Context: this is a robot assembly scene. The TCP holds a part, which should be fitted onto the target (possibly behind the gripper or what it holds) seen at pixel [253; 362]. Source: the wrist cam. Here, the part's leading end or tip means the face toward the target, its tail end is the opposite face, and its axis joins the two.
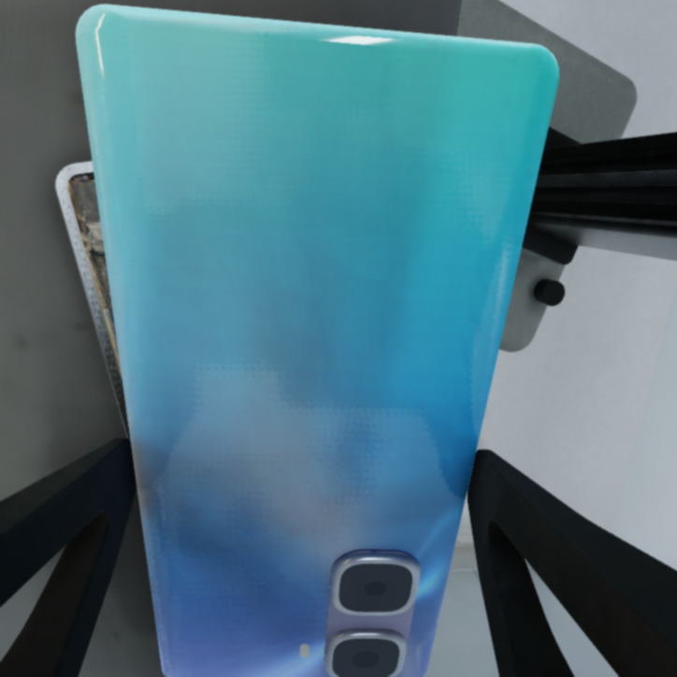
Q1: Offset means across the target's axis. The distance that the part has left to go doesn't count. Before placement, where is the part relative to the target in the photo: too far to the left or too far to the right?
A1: It's too far to the right.
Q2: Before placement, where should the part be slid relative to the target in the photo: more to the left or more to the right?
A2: It should be slid more to the left.
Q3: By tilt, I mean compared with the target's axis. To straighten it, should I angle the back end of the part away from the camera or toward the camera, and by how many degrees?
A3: Toward the camera, 10 degrees
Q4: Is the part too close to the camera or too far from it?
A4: Too far
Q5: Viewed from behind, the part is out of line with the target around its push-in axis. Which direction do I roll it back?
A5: Counterclockwise
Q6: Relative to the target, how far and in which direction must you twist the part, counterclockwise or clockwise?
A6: Twist it 11° counterclockwise.
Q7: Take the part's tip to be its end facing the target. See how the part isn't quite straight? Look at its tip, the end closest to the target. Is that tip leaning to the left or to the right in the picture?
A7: Right
